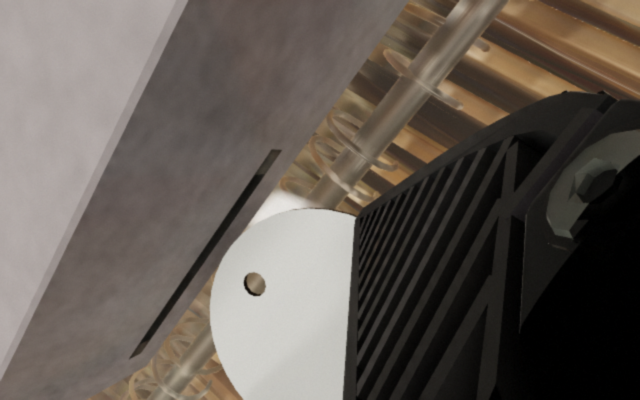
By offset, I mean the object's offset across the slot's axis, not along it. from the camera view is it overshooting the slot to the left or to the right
to the right

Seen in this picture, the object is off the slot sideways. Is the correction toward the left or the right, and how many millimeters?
Toward the left, 6 mm

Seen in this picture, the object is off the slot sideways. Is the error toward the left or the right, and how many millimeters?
Toward the right, 6 mm

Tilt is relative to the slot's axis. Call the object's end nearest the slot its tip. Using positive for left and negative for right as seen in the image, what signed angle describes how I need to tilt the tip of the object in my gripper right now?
-10°
